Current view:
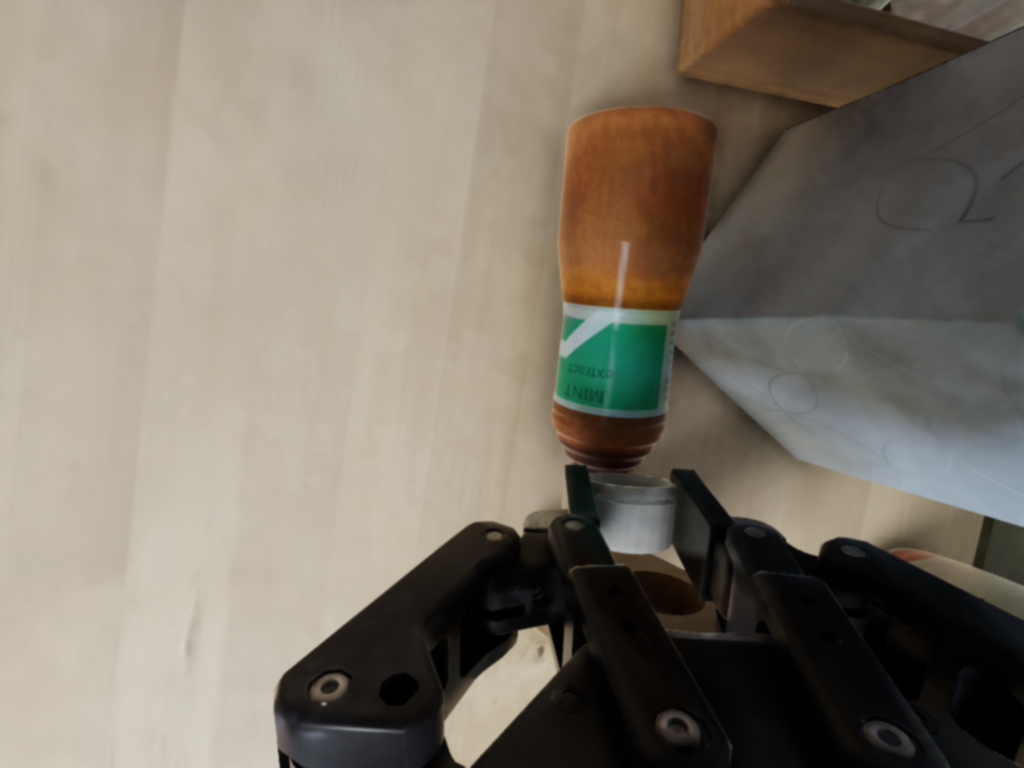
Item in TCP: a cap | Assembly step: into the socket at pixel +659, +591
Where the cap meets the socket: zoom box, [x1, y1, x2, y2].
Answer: [420, 400, 780, 760]
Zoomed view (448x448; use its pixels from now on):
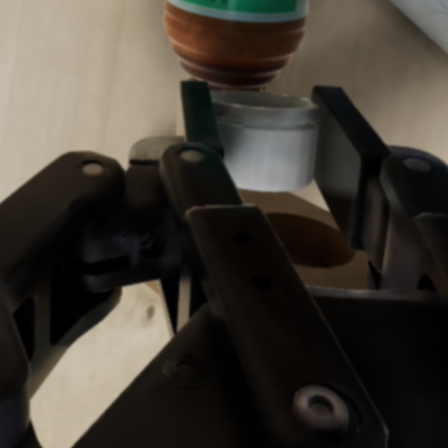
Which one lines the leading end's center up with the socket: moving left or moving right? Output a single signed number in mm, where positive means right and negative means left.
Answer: 12.5
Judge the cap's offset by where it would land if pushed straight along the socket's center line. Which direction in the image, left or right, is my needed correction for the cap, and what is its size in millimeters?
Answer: Right, 12.5 mm
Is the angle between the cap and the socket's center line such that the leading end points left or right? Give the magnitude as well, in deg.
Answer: right, 4 degrees
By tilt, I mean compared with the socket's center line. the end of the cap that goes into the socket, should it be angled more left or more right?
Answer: left
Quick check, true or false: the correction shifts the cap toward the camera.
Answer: False
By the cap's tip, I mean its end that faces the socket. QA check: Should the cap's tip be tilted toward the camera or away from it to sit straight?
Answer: The tip should be tilted 7° away from the camera.
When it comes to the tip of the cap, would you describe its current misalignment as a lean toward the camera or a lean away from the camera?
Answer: Toward
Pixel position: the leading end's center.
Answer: [255, 177]
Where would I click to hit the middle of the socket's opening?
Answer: [298, 238]
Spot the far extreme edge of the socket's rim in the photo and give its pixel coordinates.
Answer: [299, 215]
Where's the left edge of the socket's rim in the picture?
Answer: [243, 226]
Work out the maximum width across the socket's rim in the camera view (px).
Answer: 115 px
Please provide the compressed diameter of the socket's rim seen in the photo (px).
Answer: 49 px
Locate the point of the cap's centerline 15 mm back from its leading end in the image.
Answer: [257, 117]
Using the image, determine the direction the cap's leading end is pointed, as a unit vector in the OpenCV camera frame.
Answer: [-0.05, 1.00, -0.03]
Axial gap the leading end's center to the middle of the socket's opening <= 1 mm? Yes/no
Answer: no
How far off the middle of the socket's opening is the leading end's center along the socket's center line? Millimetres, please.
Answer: 22.7 mm
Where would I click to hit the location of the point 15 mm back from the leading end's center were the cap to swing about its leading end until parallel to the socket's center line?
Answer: [261, 119]
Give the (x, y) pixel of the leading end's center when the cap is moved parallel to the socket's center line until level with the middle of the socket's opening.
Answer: [246, 263]
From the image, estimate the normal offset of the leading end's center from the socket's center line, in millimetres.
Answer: 23.5 mm
